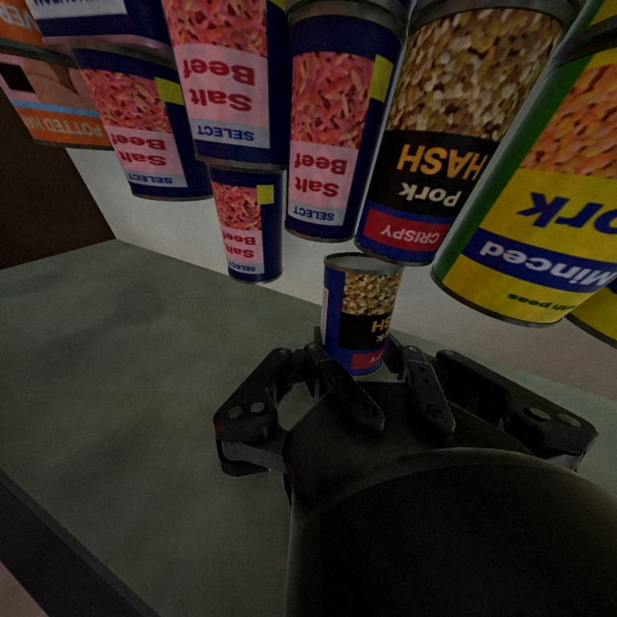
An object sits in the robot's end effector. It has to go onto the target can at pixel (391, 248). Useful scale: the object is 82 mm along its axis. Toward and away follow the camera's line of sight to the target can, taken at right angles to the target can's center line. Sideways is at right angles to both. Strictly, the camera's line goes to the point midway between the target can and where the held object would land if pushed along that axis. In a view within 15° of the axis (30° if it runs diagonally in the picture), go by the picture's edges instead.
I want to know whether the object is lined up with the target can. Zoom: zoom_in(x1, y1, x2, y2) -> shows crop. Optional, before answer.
zoom_in(240, 120, 510, 390)
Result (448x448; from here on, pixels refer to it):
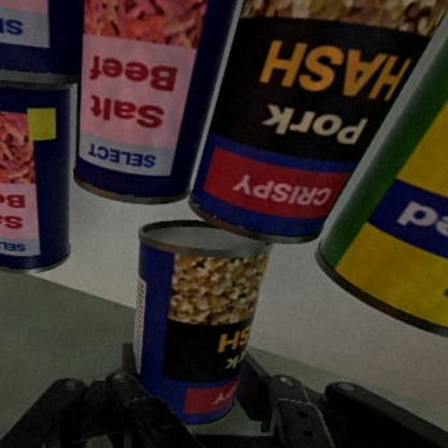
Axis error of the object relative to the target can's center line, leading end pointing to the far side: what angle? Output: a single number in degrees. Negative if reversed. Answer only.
11
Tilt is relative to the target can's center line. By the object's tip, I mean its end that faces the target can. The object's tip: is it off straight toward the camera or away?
Away, by 11°.
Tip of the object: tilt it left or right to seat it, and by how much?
Right by 9°
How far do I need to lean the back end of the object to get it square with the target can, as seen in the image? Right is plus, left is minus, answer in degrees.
-9°
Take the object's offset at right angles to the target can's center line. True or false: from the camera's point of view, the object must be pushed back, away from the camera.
True
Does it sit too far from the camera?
No.
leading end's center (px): (204, 231)
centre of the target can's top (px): (251, 213)
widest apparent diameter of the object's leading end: 137 px
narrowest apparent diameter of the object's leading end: 28 px
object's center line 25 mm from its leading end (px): (195, 289)
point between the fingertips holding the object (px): (178, 357)
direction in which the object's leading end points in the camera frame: [0.02, -0.89, -0.45]
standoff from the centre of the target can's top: 6.5 mm
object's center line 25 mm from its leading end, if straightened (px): (188, 282)
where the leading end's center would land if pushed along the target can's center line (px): (208, 216)
